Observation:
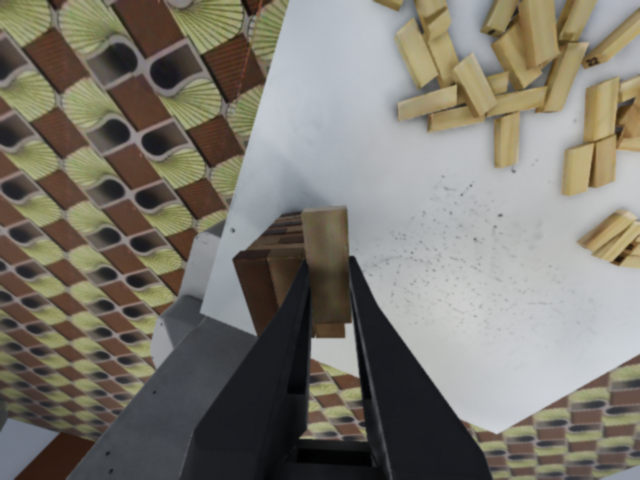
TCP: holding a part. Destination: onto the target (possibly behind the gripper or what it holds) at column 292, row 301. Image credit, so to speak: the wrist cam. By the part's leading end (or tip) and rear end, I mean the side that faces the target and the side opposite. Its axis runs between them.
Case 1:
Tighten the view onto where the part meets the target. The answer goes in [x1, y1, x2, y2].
[160, 100, 490, 430]
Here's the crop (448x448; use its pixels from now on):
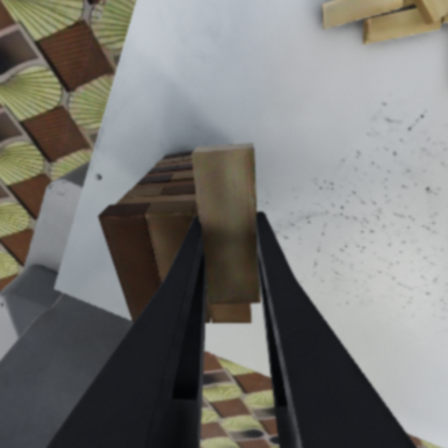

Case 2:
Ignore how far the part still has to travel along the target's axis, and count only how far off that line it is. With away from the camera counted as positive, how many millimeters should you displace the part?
38.3 mm

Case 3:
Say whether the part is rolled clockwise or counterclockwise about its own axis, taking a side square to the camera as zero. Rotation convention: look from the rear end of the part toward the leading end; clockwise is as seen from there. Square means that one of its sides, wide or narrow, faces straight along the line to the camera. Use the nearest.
Counterclockwise

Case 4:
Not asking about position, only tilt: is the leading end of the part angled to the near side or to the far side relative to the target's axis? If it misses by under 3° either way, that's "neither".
Far side

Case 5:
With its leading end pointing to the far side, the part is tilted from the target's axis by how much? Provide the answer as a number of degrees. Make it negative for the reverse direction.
4

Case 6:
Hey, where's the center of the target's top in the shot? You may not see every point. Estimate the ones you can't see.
(180, 273)

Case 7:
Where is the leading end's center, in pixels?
(230, 221)

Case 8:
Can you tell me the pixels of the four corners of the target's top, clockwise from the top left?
(143, 213), (191, 209), (210, 323), (170, 324)

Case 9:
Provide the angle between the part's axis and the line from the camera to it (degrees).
26

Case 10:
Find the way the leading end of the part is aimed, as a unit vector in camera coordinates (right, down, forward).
[0.07, -0.33, 0.94]

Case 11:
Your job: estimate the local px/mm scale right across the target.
2.0

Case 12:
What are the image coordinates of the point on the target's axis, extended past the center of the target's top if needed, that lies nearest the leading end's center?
(177, 280)
